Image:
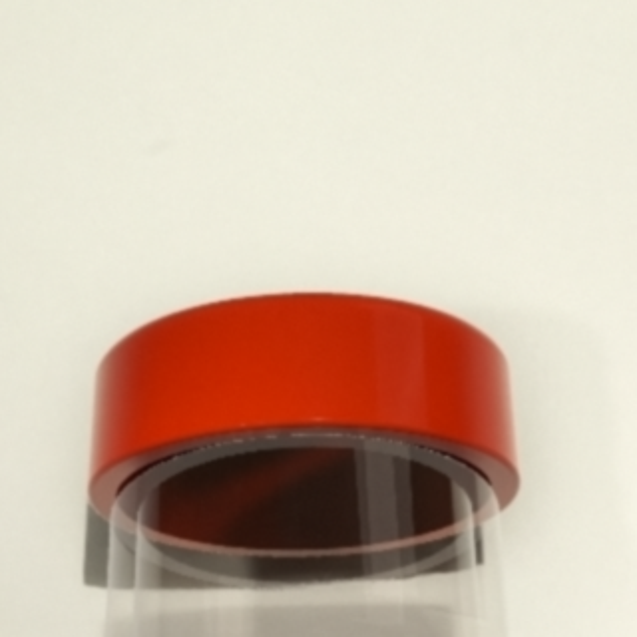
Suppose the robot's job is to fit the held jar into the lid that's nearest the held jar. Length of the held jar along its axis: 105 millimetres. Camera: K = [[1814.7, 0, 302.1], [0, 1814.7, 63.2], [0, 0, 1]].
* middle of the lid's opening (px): (303, 495)
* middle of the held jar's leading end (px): (304, 516)
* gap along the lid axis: 4 mm
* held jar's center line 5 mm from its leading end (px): (305, 565)
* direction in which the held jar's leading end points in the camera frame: [-0.02, -0.80, 0.60]
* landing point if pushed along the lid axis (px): (303, 478)
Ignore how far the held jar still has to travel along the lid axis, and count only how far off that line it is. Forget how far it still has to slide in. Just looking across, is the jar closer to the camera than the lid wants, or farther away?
closer
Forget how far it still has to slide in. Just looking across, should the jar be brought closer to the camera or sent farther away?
farther away
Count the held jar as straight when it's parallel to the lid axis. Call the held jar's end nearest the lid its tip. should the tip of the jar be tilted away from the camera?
no
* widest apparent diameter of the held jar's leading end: 386 px
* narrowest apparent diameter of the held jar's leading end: 153 px
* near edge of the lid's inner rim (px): (302, 434)
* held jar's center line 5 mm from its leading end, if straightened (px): (305, 567)
